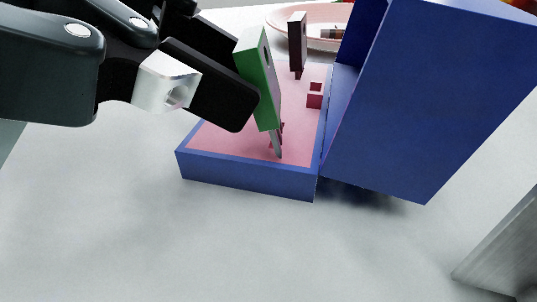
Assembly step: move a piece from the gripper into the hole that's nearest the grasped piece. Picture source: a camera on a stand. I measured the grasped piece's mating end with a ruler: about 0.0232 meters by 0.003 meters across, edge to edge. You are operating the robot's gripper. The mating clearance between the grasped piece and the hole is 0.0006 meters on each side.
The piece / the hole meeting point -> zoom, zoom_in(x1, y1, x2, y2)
zoom_in(170, 0, 380, 210)
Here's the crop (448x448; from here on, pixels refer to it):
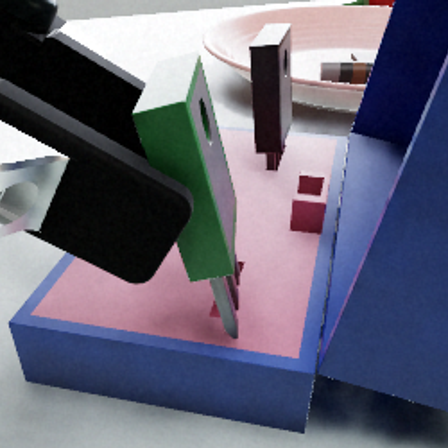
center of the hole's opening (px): [227, 287]
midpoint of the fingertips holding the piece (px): [182, 200]
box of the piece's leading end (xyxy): [231, 282, 241, 340]
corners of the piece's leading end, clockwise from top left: [233, 283], [241, 282], [239, 339], [231, 340]
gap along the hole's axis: 1 mm
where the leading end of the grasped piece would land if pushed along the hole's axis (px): [236, 313]
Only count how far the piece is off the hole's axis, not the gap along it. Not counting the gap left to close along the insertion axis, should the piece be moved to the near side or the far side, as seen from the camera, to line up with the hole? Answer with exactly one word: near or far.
far
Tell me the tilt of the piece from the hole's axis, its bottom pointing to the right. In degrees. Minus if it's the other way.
14.7
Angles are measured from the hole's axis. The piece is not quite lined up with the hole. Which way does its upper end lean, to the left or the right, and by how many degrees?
To the left, 14.7°
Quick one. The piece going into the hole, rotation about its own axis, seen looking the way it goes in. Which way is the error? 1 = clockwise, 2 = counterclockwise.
2
